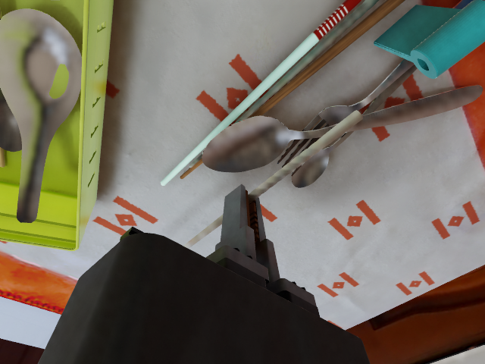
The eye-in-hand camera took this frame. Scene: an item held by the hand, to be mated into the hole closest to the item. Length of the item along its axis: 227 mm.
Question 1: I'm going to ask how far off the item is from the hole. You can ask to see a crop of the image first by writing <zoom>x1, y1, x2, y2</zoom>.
<zoom>280, 10, 460, 190</zoom>
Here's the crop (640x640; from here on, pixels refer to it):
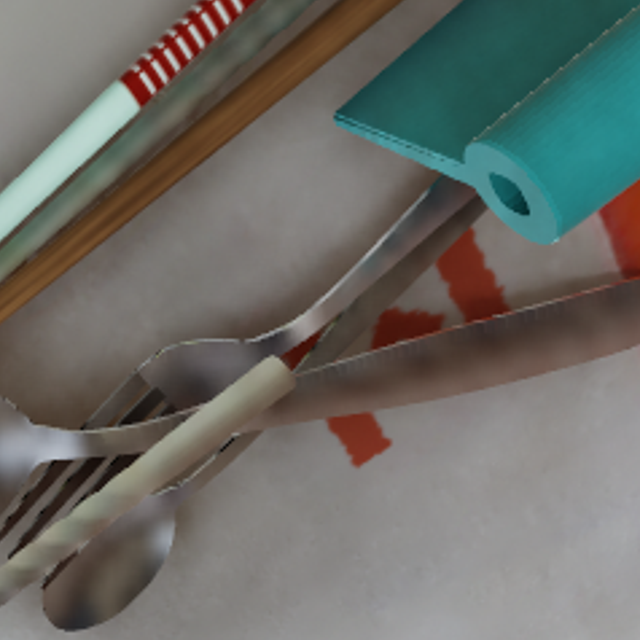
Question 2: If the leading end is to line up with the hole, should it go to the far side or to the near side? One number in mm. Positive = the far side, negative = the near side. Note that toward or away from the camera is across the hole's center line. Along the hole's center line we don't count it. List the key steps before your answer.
Leading end at [286, 368], hole at [509, 194]
Gap along the axis ≈ 36.1 mm
Pushed straight in, it lands at [519, 185]
Its miss has a component of 13.8 px to the near side
Scale that way ≈ 2.86 px/mm
Offset = 13.8 / 2.86 = 4.8 mm
So: 4.8
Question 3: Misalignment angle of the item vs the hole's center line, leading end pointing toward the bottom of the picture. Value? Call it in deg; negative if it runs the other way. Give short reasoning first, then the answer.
Leading end at [286, 368]
30 mm back along its center line: [121, 493]
If it were straight, that would be at [123, 495]
The difference has a component of 2.5 px toward the top of the picture
At about 6.18 px/mm, that's 2.5 / 6.18 = 0.4 mm
Its rear end leans asin(0.4 / 30) = 1° that way, so its leading end points toward the bottom of the picture
So: 1
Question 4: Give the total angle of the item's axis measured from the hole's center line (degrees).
1
